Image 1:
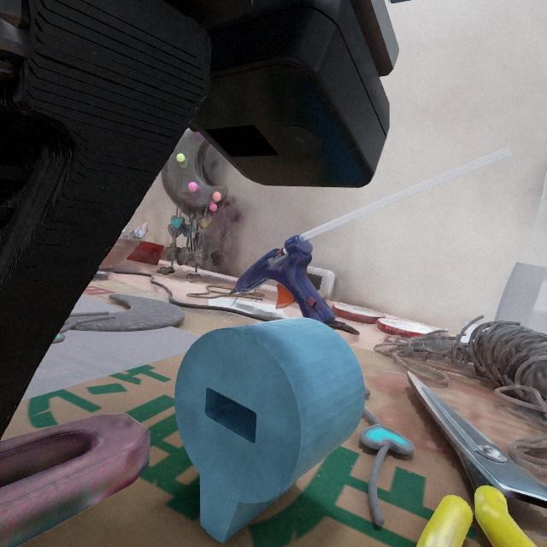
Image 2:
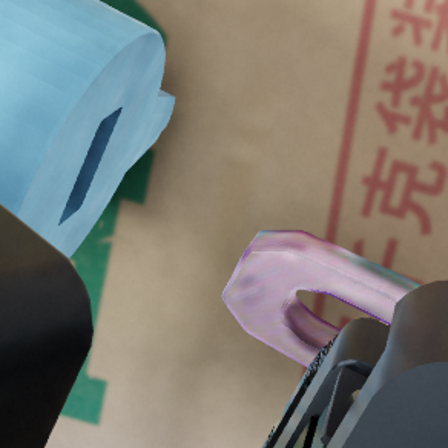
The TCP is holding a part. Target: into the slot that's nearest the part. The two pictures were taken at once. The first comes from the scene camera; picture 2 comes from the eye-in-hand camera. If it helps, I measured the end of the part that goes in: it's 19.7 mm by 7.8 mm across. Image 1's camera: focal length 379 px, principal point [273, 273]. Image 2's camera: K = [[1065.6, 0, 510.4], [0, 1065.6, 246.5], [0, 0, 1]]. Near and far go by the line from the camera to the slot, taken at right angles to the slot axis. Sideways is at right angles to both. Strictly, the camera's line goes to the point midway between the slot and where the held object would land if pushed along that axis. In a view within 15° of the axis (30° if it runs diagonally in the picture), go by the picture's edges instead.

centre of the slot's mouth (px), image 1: [229, 414]
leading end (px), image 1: [138, 436]
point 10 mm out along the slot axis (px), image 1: [203, 424]
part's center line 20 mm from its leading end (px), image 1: [42, 474]
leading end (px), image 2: [239, 263]
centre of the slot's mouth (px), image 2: [90, 166]
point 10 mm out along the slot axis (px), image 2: [147, 194]
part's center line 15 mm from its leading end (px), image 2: [321, 305]
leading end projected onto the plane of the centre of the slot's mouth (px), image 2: [79, 183]
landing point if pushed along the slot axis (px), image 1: [223, 404]
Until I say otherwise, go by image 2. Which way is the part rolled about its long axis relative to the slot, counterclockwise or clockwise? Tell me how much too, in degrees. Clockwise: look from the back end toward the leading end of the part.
counterclockwise, 1°
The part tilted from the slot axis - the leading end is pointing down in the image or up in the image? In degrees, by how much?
up, 1°
